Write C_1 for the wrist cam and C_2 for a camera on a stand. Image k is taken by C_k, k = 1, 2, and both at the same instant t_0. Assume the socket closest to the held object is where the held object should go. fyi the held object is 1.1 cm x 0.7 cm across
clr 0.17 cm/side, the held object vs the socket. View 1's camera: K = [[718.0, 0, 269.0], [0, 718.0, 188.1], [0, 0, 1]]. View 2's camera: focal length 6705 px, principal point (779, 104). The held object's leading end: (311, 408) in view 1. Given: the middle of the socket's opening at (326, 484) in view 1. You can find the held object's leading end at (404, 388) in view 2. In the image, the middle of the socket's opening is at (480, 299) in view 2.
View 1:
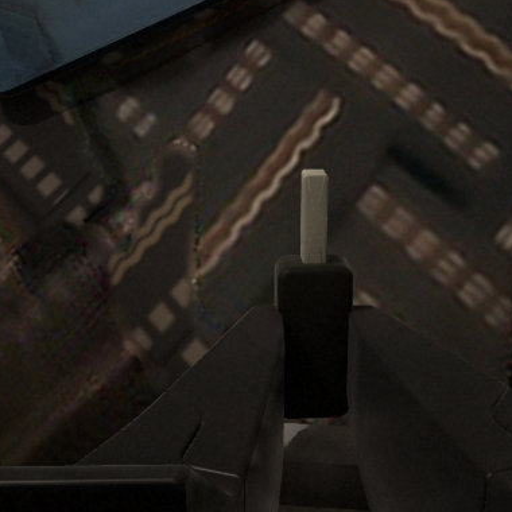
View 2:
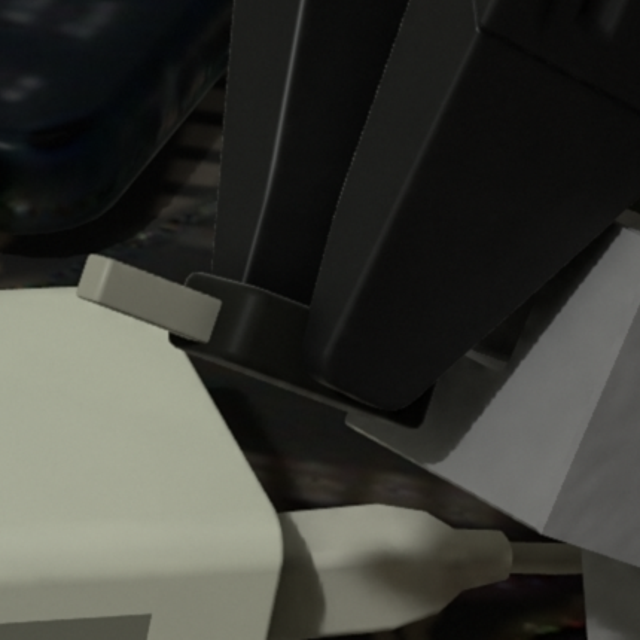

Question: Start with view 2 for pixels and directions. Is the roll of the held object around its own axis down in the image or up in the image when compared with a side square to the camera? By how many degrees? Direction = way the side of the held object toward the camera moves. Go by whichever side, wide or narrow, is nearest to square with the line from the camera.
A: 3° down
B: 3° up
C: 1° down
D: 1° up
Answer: B
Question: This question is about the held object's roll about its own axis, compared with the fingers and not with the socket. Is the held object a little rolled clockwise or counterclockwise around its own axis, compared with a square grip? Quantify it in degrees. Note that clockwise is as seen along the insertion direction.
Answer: 2° counterclockwise
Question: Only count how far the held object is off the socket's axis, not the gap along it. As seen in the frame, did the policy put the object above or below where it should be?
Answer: Below
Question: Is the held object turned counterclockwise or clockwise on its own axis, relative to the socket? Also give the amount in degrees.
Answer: 8° counterclockwise
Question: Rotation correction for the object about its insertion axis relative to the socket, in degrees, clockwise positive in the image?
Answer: +8
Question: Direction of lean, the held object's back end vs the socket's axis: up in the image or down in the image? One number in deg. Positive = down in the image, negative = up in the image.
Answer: -1
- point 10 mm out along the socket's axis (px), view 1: (328, 420)
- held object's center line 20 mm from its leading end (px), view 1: (313, 285)
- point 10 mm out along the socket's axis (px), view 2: (399, 269)
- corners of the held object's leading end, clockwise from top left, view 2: (379, 341), (454, 361), (428, 436), (355, 415)
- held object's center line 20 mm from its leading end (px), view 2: (239, 326)
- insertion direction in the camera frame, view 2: [0.70, 0.29, 0.66]
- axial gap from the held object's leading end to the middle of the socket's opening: 6.2 mm
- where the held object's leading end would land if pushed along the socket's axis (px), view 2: (454, 406)
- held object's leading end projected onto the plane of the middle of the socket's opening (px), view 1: (310, 445)
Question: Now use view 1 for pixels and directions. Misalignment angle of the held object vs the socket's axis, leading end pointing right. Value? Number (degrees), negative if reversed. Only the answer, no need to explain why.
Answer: 0
